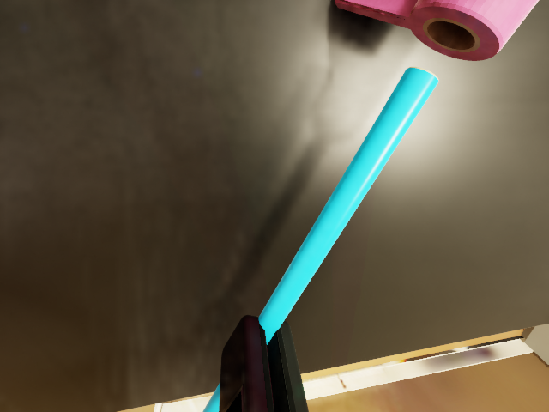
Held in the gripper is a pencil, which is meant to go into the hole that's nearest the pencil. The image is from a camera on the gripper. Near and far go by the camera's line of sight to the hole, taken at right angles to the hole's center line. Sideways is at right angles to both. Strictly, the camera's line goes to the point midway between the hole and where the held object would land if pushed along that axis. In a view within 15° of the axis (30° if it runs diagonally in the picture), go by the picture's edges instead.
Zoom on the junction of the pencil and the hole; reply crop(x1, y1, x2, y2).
crop(270, 0, 520, 250)
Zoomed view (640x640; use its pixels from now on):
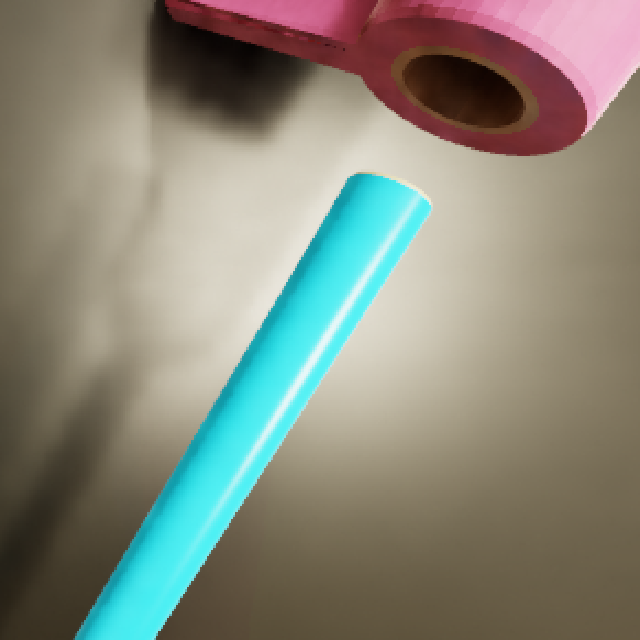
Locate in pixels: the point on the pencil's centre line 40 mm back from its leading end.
[149, 579]
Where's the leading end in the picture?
[391, 190]
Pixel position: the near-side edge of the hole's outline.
[480, 64]
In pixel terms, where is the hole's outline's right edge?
[520, 118]
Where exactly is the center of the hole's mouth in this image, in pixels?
[461, 92]
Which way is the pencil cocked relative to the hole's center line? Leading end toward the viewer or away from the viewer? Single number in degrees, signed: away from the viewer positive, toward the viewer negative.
+2
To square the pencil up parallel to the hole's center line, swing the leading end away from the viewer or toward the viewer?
toward
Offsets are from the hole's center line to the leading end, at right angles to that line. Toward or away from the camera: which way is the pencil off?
Toward the camera
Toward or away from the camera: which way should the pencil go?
Away from the camera
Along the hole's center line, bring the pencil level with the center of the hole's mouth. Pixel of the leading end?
[465, 81]
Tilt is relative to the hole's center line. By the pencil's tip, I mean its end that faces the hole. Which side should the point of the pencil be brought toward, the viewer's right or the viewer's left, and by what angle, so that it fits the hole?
The viewer's right, 3°
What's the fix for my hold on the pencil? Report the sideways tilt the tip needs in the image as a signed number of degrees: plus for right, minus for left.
3°
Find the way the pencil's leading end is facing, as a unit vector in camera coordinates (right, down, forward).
[0.43, -0.84, -0.32]
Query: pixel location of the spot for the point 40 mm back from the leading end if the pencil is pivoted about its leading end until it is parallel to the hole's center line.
[135, 565]
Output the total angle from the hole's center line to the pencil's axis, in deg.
4°
